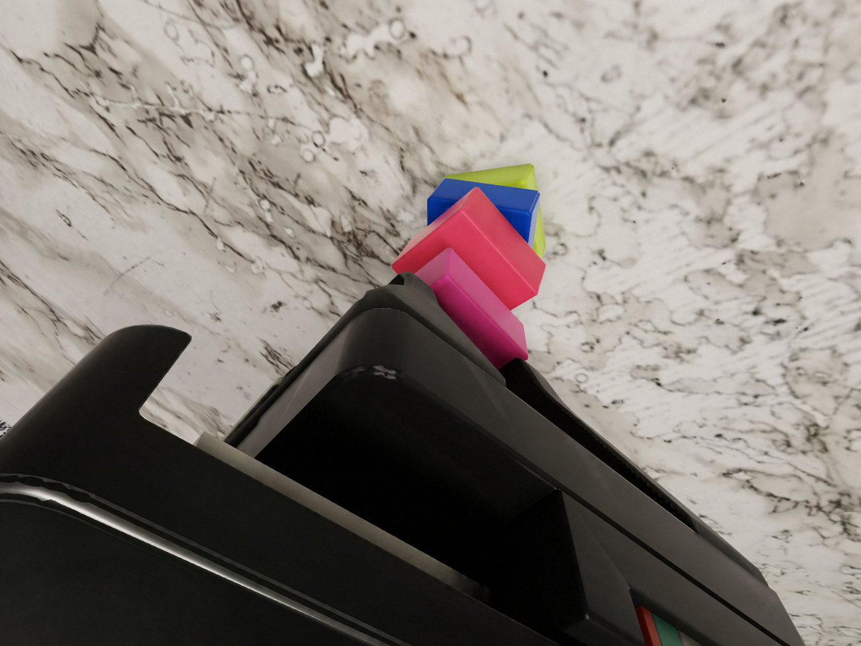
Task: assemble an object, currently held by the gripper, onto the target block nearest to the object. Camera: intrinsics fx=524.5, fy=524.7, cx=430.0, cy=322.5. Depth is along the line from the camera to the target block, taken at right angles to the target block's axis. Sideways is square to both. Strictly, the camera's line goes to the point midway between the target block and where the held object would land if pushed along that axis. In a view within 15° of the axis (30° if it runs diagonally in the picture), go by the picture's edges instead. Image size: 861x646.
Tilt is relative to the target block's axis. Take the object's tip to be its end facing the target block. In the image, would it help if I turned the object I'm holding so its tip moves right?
Yes
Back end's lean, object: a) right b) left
a
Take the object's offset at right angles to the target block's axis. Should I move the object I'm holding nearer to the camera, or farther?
I should move it nearer.
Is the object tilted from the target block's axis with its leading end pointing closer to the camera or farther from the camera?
farther
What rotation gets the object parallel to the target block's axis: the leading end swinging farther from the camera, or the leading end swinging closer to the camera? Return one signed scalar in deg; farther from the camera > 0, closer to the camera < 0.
-10
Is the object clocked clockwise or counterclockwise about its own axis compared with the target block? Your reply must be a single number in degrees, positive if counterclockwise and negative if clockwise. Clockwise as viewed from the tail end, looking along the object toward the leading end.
-3
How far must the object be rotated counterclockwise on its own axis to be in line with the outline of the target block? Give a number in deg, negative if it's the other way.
3
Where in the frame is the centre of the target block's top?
[461, 280]
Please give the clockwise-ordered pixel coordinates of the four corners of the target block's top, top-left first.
[388, 267], [461, 207], [540, 295], [460, 341]
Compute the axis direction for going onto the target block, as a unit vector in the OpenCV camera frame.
[0.32, -0.58, 0.75]
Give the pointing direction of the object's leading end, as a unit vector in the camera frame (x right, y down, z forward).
[0.06, -0.55, 0.83]
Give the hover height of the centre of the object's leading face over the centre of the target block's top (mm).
12
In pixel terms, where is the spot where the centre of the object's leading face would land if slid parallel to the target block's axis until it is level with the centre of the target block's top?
[456, 294]
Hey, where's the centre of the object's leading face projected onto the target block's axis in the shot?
[448, 305]
